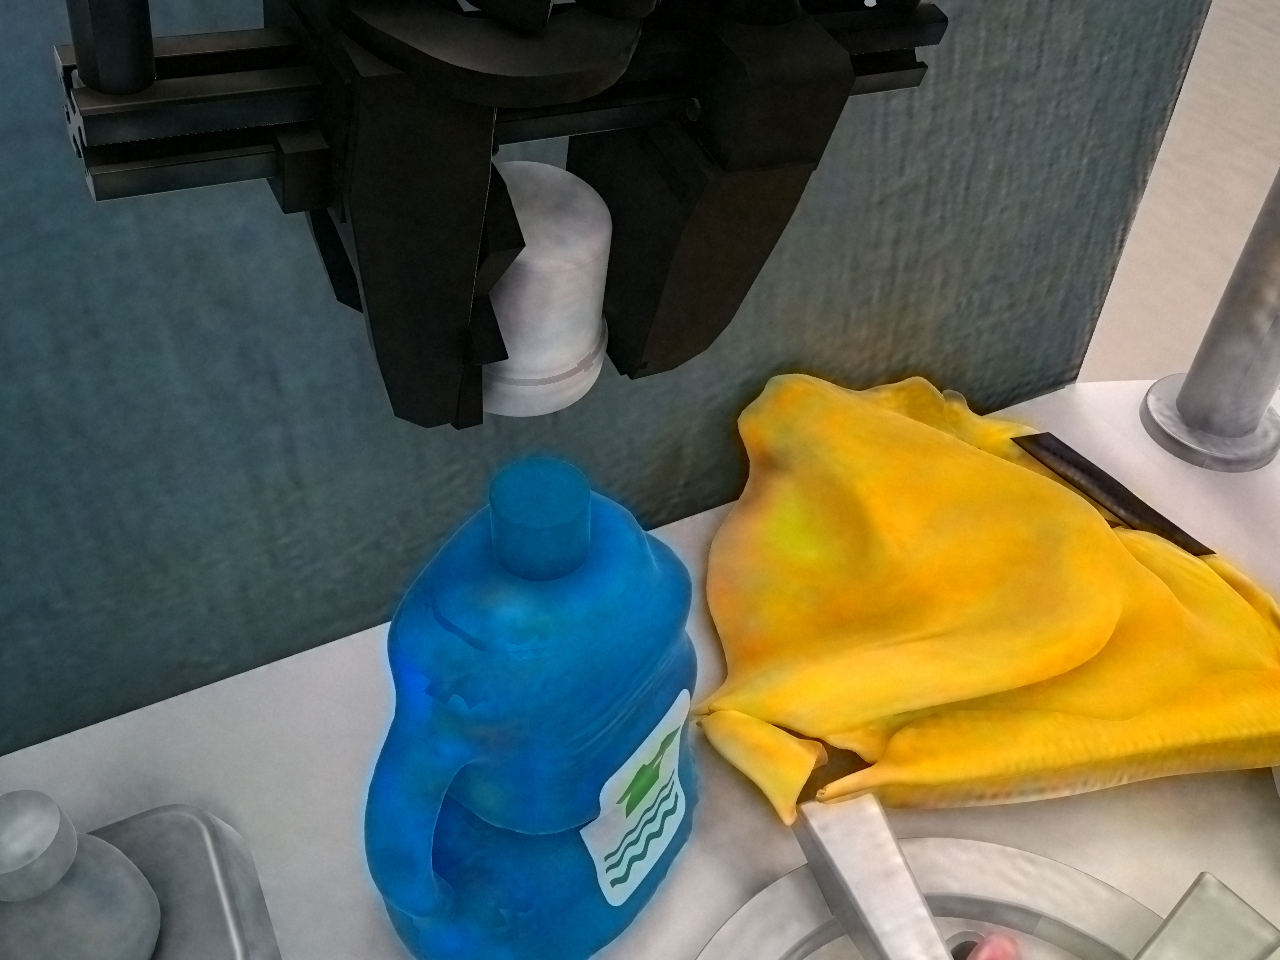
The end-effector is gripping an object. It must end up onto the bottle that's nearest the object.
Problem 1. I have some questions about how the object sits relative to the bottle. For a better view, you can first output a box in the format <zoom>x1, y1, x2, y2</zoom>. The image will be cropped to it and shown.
<zoom>250, 20, 900, 670</zoom>
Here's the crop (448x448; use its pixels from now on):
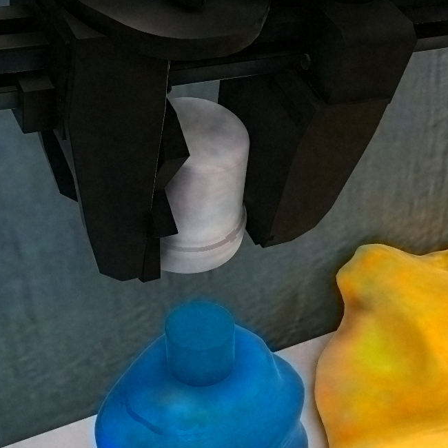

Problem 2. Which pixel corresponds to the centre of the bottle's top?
(199, 323)

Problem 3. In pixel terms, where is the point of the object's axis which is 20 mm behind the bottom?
(193, 148)

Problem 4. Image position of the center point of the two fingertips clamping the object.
(178, 226)

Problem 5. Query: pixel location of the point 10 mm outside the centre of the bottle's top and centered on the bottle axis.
(198, 290)

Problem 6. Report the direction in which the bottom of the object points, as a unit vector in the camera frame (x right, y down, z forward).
[-0.21, 0.58, 0.78]

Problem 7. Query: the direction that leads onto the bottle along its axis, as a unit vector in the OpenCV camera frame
[-0.04, 0.72, 0.70]

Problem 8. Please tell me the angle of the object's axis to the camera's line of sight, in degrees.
42.9 deg

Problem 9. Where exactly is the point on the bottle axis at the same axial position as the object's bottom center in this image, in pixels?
(196, 222)

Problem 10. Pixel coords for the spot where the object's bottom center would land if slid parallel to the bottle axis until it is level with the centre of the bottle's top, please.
(185, 326)

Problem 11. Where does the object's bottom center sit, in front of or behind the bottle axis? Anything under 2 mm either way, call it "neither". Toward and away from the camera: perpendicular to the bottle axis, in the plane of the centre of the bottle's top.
neither

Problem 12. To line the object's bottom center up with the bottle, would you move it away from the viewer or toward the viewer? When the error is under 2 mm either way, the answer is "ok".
ok

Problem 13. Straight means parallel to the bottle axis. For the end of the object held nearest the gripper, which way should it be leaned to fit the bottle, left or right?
left

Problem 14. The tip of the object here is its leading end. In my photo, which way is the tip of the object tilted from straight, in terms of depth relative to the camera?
Away from the camera

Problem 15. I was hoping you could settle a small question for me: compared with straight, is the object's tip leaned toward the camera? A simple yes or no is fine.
No
